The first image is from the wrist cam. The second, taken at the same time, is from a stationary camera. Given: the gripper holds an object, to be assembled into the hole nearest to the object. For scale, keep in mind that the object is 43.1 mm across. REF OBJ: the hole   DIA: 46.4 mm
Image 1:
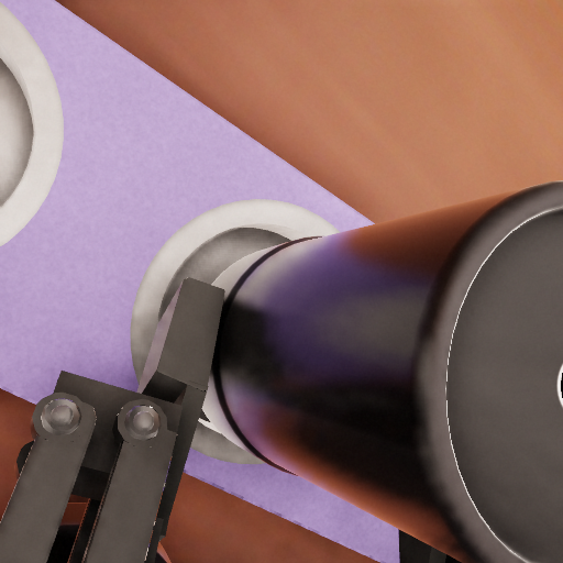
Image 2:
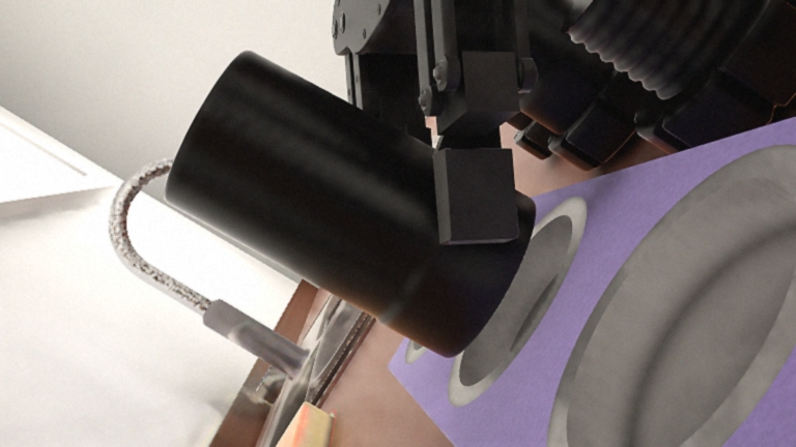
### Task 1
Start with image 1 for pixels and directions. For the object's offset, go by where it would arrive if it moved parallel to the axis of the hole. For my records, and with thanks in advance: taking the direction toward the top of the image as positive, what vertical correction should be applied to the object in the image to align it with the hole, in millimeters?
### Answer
+2.5 mm

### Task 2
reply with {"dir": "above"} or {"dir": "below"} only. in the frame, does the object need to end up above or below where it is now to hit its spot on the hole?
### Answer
{"dir": "above"}

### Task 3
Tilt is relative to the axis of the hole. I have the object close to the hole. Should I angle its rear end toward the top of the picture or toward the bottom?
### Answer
Bottom

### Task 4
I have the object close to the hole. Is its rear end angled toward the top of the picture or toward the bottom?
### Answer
Top

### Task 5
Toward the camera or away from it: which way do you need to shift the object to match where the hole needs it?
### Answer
Toward
